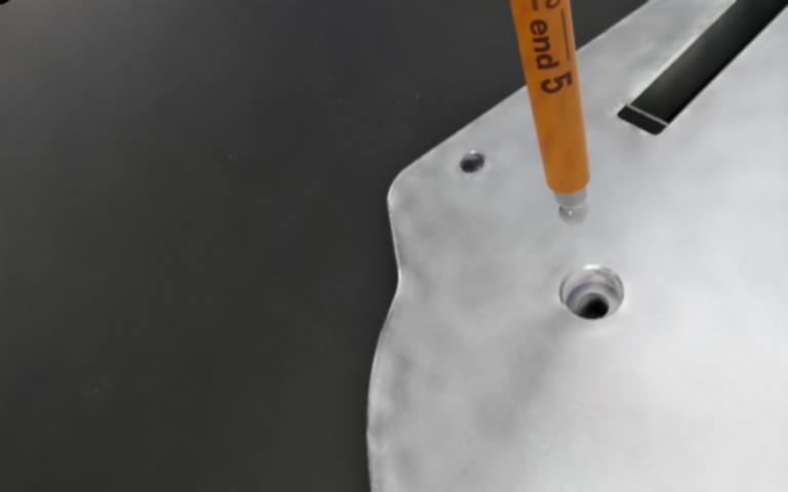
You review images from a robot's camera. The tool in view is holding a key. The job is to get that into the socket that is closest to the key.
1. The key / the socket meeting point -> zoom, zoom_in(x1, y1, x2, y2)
zoom_in(450, 80, 760, 390)
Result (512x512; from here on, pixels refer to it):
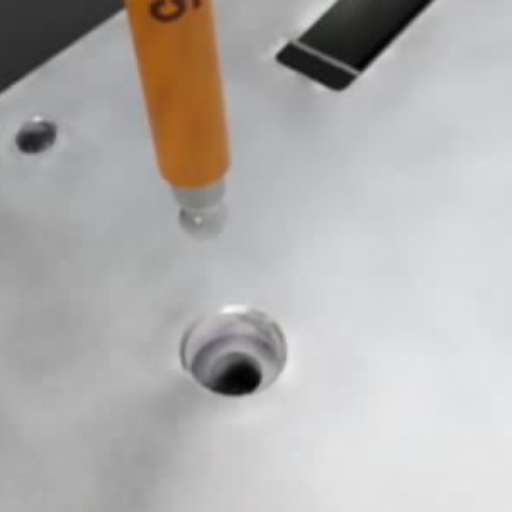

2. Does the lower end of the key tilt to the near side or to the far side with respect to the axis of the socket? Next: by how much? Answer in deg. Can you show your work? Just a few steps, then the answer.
If it were straight, the key would be seen about 34° from end-on
It's seen about 39° from end-on
Its rear end leans 39 - 34 = 5° to the far side, so its lower end points to the near side
=> near side, 5°

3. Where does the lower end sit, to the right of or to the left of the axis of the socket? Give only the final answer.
left

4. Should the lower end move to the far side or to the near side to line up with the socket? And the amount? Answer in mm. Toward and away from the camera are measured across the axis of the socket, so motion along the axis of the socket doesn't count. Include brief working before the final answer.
Lower end at (205, 228), socket at (232, 350)
Gap along the axis ≈ 21.0 mm
Pushed straight in, it lands at (218, 318)
Its miss has a component of 33.7 px to the far side
Scale that way ≈ 6.91 px/mm
Offset = 33.7 / 6.91 = 4.9 mm
=> near side, 4.9 mm
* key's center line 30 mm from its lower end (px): (172, 29)
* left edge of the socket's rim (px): (184, 356)
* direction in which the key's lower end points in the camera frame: [0.30, 0.59, 0.75]
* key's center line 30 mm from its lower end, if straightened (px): (177, 49)
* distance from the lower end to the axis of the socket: 5.0 mm
